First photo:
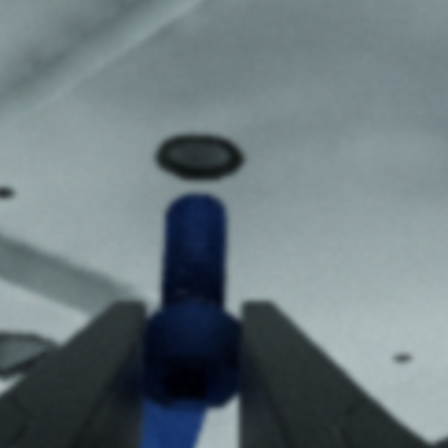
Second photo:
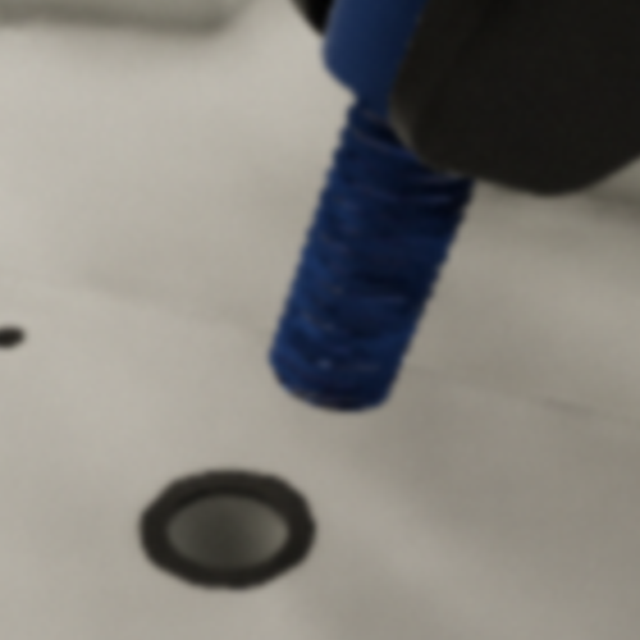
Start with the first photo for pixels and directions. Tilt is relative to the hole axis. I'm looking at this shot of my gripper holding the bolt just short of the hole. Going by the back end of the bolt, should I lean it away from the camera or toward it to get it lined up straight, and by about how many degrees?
Away from the camera, 12°
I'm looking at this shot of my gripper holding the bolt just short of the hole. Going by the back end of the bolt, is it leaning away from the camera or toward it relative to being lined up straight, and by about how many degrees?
Toward the camera, 12°
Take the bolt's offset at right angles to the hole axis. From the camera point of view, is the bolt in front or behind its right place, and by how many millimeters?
In front, 7 mm
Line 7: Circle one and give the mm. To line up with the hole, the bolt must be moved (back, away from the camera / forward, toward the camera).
Back, away from the camera, 7 mm
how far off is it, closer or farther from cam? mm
closer, 7 mm
